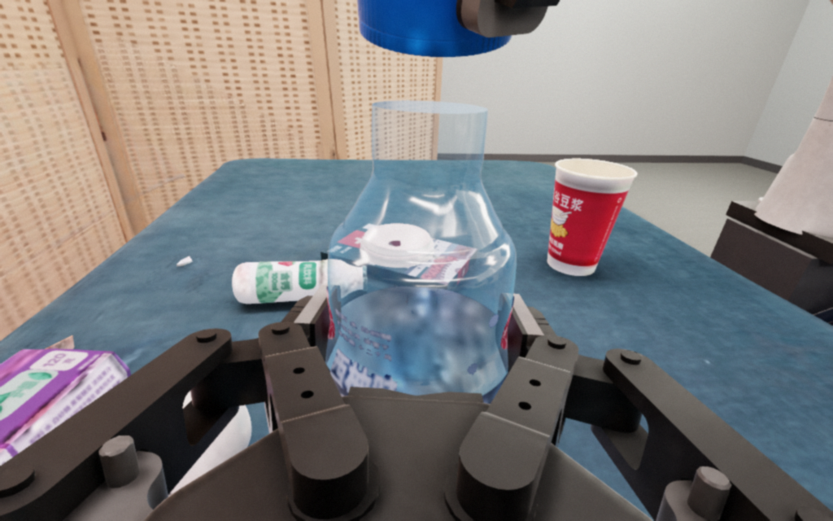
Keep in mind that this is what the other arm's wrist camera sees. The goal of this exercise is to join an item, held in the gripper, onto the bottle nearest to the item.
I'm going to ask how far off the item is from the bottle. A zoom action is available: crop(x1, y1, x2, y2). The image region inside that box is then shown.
crop(330, 0, 550, 220)
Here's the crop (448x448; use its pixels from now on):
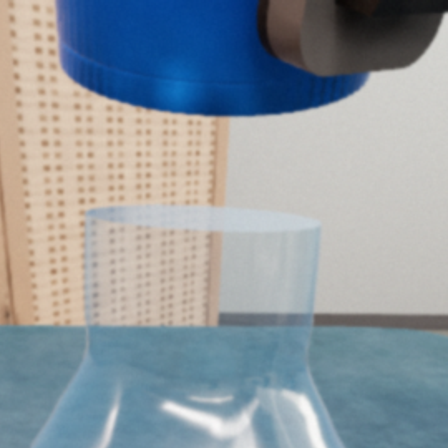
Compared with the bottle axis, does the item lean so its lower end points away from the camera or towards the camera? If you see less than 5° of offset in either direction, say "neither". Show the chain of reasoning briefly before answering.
If it were straight, the item would be seen about 93° from end-on
It's seen about 74° from end-on
Its rear end leans 93 - 74 = 19° towards the camera, so its lower end points away from the camera
=> away
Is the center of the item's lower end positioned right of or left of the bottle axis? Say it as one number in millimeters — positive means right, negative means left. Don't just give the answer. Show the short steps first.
Lower end at (214, 61), bottle at (203, 215)
Gap along the axis ≈ 19.0 mm
Pushed straight on, it lands at (206, 215)
Its miss has a component of 3.6 px right
Scale that way ≈ 7.0 px/mm
Offset = 3.6 / 7.0 = 0.5 mm
=> 0.5
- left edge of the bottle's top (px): (84, 210)
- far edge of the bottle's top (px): (204, 203)
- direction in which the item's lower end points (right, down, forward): [-0.02, 0.69, 0.73]
